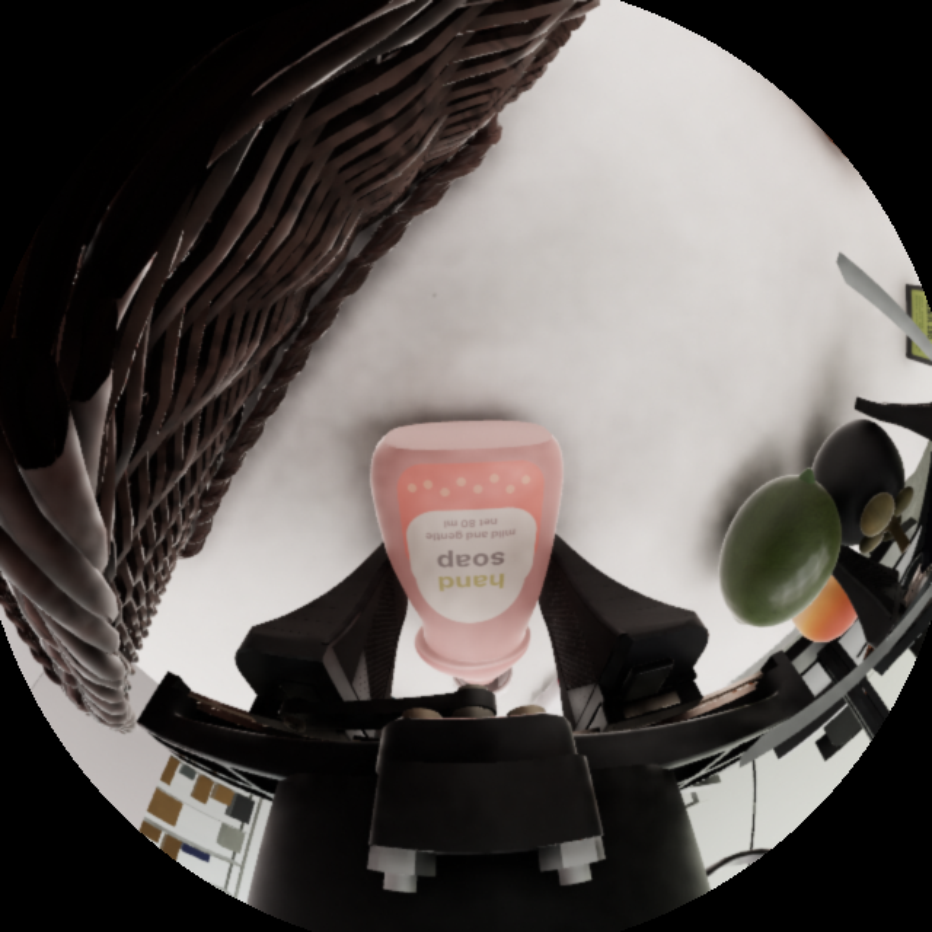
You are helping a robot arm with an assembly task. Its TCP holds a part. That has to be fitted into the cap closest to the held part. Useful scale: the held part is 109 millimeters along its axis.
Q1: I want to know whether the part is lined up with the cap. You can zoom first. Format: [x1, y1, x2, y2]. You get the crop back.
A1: [390, 550, 560, 720]
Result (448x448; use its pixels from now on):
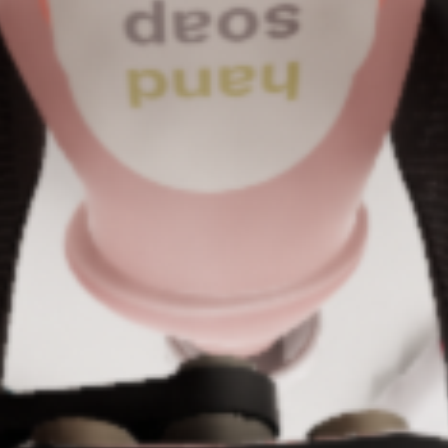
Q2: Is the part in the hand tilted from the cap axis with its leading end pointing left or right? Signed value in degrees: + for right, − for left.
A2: 0
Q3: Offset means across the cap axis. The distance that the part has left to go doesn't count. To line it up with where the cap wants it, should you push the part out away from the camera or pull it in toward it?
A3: Push out
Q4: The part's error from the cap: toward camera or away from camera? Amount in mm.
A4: Toward camera, 1 mm.
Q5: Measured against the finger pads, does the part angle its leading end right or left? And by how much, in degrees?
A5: left, 1°
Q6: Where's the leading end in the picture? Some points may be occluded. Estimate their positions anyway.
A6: (232, 312)
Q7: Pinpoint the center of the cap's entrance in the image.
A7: (242, 316)
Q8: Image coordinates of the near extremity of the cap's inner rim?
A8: (241, 374)
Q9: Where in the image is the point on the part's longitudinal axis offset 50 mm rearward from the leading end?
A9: (234, 113)
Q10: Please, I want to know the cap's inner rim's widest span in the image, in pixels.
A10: 137 px
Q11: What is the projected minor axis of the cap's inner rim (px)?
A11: 108 px
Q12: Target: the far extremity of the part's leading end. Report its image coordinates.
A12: (233, 270)
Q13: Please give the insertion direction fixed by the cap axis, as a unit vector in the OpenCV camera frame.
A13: [0.02, 0.93, 0.37]
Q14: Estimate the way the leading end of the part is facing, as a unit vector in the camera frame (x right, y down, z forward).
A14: [0.02, 0.92, 0.38]
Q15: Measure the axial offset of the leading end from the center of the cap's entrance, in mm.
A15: 3 mm
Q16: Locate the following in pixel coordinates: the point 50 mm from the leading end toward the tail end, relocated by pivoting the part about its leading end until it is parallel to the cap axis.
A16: (234, 109)
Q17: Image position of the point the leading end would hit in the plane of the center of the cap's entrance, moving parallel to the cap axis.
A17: (232, 322)
